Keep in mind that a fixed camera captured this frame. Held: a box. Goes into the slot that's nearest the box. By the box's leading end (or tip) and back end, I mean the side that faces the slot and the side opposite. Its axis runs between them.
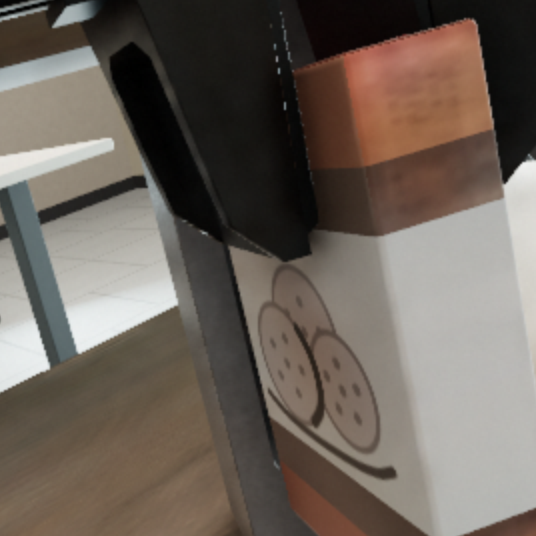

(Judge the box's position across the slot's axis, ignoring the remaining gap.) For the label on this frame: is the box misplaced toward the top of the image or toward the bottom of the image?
Top
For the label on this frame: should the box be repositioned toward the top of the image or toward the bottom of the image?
Bottom
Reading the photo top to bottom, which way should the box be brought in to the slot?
Toward the bottom
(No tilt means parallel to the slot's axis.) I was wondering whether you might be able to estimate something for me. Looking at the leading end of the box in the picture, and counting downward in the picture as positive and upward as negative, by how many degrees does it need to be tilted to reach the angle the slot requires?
-6°
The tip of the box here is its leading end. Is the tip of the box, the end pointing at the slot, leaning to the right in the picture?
No
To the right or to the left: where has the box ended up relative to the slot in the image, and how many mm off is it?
To the left, 3.2 mm
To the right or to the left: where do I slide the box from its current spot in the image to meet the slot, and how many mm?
To the right, 3.2 mm
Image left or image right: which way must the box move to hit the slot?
Image right
